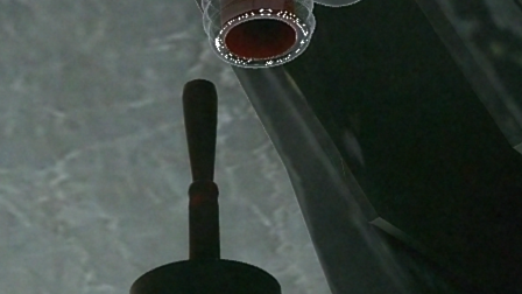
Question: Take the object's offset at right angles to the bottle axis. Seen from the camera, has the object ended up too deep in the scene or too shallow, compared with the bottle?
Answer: Too deep
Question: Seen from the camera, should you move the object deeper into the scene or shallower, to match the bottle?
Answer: Shallower
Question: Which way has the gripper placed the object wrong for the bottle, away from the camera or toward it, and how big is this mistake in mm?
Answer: Away from the camera, 7.8 mm.
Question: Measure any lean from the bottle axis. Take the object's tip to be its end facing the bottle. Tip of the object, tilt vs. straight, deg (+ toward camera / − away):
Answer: -2.3°
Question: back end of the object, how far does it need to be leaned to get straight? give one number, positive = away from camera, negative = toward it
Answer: +2.3°
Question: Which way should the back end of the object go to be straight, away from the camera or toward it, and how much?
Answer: Away from the camera, 2.3 degrees.
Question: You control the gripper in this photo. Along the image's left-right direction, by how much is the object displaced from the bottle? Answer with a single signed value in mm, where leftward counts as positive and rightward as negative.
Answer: +6.8 mm
